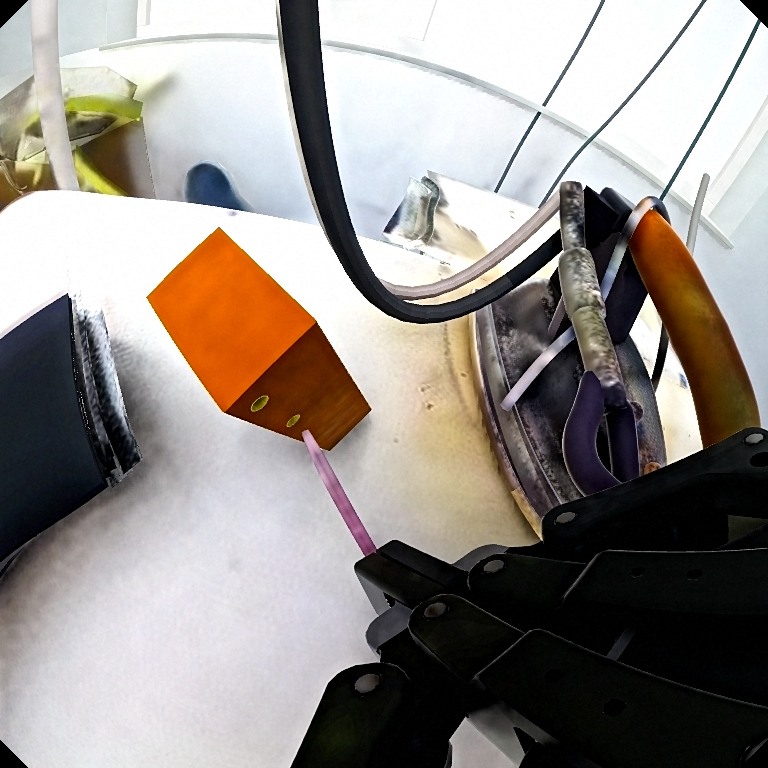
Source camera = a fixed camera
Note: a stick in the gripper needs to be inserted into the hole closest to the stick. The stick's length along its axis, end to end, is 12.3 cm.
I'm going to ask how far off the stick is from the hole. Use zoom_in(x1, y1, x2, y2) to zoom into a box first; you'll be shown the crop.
zoom_in(260, 370, 390, 500)
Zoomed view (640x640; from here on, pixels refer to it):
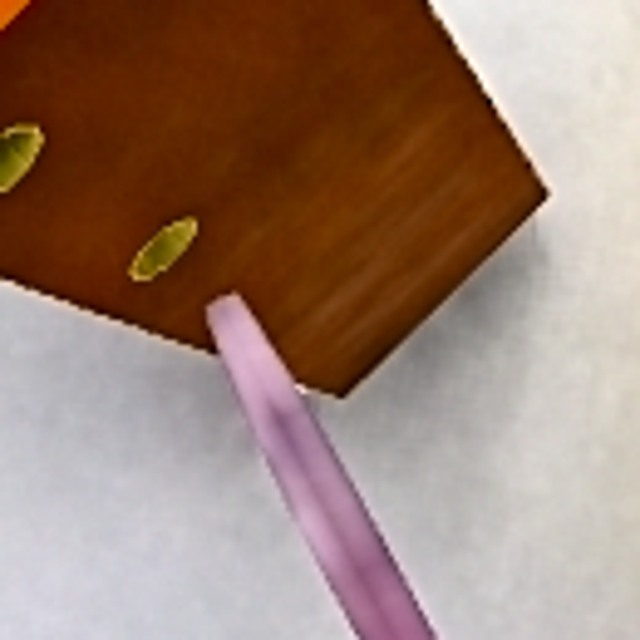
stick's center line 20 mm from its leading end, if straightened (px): (437, 536)
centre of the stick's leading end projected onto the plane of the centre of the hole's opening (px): (170, 246)
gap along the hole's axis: 5 mm
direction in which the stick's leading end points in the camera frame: [-0.48, -0.85, 0.21]
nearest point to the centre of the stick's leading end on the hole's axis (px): (214, 305)
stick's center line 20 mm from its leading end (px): (369, 587)

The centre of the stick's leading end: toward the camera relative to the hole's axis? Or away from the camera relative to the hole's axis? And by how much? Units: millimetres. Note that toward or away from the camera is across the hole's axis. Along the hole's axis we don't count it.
0 mm
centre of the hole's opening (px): (164, 249)

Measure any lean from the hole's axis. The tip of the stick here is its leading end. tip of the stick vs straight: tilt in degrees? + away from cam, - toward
-6°

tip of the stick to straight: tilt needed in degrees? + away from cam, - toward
+6°
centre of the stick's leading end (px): (220, 302)

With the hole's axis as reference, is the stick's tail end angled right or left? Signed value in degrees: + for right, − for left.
-15

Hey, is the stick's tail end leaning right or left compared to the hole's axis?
left
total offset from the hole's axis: 1 mm
